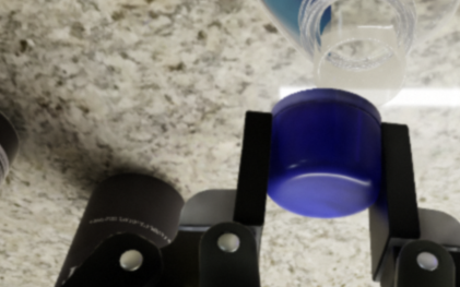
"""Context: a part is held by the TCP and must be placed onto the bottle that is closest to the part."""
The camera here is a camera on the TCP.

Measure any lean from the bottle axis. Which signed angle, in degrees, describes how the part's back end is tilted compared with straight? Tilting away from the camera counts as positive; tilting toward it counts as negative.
+14.7°
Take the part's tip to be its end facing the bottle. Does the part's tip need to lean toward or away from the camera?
It needs to lean away from the camera.
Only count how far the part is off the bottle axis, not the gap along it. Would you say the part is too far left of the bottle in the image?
Yes
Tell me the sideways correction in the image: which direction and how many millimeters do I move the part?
Right, 9.6 mm
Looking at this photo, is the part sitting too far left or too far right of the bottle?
It's sitting too far left.
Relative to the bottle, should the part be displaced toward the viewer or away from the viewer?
Toward the viewer
